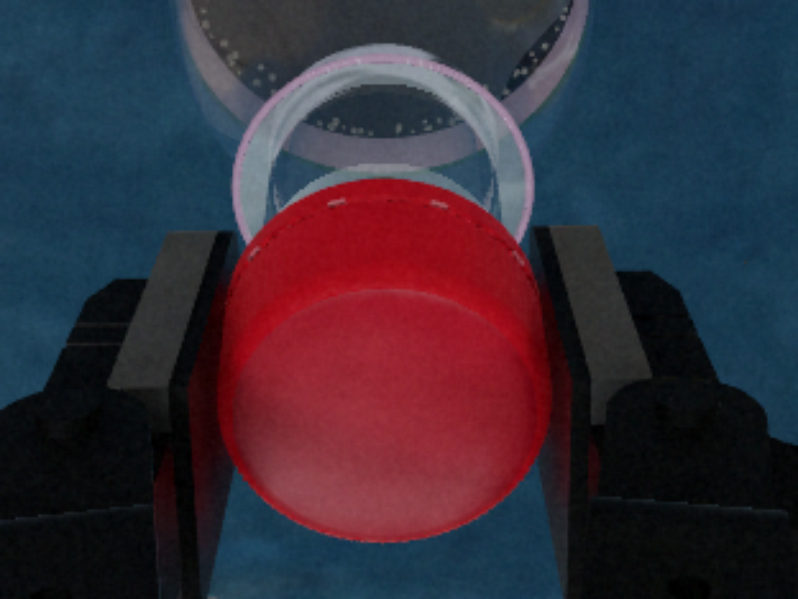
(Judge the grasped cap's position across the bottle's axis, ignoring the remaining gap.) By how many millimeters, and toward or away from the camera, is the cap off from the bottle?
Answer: 1.8 mm away from the camera.
